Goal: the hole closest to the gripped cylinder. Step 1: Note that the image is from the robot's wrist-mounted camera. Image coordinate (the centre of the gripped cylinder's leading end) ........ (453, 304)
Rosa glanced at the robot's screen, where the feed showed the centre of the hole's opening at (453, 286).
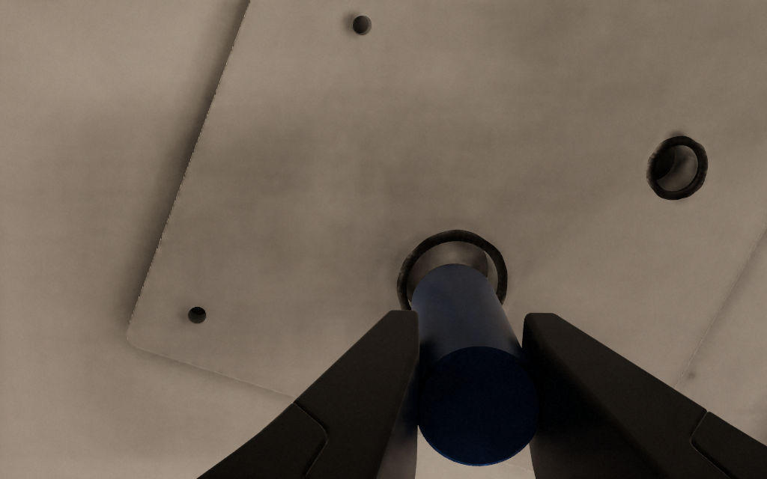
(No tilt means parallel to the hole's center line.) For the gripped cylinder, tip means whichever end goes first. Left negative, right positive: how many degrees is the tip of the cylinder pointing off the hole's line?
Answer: 10°
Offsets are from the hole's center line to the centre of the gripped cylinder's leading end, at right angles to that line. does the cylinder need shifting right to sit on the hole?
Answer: yes
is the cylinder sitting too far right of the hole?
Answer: no
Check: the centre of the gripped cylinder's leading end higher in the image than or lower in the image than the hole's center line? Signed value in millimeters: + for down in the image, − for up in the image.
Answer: 0.9
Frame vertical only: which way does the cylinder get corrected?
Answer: Toward the top
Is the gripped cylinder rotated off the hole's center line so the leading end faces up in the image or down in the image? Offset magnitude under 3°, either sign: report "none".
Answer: down
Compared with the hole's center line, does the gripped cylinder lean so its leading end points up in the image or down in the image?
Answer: down
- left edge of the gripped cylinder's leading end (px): (411, 304)
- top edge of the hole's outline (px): (454, 240)
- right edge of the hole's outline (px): (499, 283)
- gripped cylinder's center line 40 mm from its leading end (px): (472, 381)
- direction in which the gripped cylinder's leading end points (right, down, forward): [0.03, -0.18, 0.98]
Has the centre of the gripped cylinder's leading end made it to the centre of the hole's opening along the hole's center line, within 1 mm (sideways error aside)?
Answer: no
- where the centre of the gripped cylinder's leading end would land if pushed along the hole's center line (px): (445, 290)
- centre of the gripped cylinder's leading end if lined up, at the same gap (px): (461, 299)
